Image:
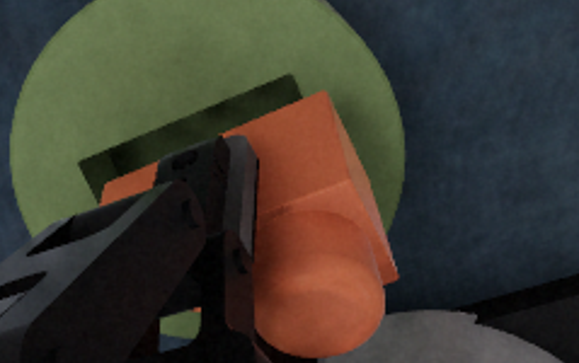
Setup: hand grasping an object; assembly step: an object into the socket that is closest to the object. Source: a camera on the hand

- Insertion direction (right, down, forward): [0.03, -0.32, 0.95]
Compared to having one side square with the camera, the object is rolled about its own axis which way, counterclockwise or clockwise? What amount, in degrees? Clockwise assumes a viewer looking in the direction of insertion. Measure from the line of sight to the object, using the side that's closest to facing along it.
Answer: 24 deg counterclockwise
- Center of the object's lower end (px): (235, 182)
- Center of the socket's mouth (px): (205, 170)
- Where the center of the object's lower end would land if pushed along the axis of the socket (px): (235, 163)
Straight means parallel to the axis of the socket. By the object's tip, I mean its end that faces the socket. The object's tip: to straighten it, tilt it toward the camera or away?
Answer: Away, by 14°.
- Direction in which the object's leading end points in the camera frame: [0.01, -0.55, 0.84]
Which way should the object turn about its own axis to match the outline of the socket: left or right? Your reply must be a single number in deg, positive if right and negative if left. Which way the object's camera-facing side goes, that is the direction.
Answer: 3
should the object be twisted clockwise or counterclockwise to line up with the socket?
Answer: clockwise
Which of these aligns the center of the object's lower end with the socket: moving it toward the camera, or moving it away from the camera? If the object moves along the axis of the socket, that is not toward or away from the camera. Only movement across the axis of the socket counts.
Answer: Away
